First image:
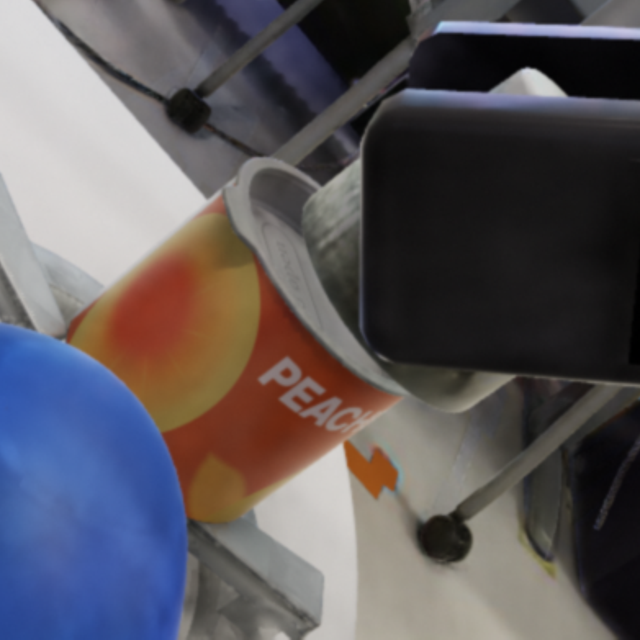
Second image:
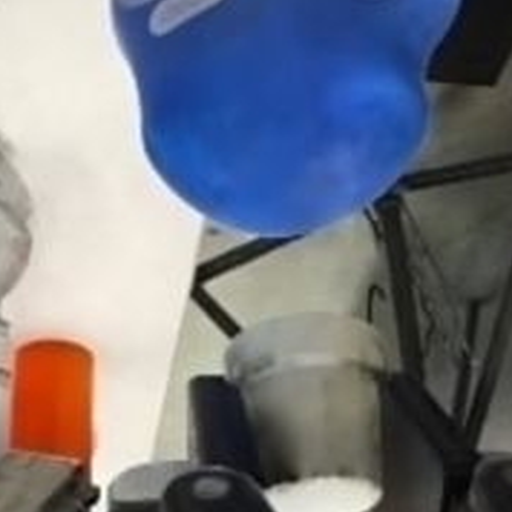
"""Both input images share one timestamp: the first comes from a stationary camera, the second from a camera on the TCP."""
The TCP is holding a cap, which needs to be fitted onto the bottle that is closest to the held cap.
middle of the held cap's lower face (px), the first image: [389, 301]
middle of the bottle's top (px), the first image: [125, 456]
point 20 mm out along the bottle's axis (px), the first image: [268, 347]
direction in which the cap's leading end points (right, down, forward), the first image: [-0.75, 0.59, 0.30]
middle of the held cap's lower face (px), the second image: [303, 352]
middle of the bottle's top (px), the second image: [306, 210]
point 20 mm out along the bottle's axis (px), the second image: [317, 307]
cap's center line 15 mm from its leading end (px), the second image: [312, 440]
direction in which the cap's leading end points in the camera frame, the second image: [0.01, -0.86, 0.51]
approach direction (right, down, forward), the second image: [0.03, -0.86, 0.51]
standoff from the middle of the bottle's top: 31 mm
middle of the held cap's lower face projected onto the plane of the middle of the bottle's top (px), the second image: [288, 193]
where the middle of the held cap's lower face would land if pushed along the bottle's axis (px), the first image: [166, 465]
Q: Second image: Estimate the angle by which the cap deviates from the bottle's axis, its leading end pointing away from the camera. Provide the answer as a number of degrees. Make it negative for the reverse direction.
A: -1
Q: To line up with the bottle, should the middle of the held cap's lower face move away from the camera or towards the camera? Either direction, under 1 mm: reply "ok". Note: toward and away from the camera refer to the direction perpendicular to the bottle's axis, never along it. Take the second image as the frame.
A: away
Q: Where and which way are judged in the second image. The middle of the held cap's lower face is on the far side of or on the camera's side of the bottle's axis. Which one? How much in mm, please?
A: 5 mm to the camera's side
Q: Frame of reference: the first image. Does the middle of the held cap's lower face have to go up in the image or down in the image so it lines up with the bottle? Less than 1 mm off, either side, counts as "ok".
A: up
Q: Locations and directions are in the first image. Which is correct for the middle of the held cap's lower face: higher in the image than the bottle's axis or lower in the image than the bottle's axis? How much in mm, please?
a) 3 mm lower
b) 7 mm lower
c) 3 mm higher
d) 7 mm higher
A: a
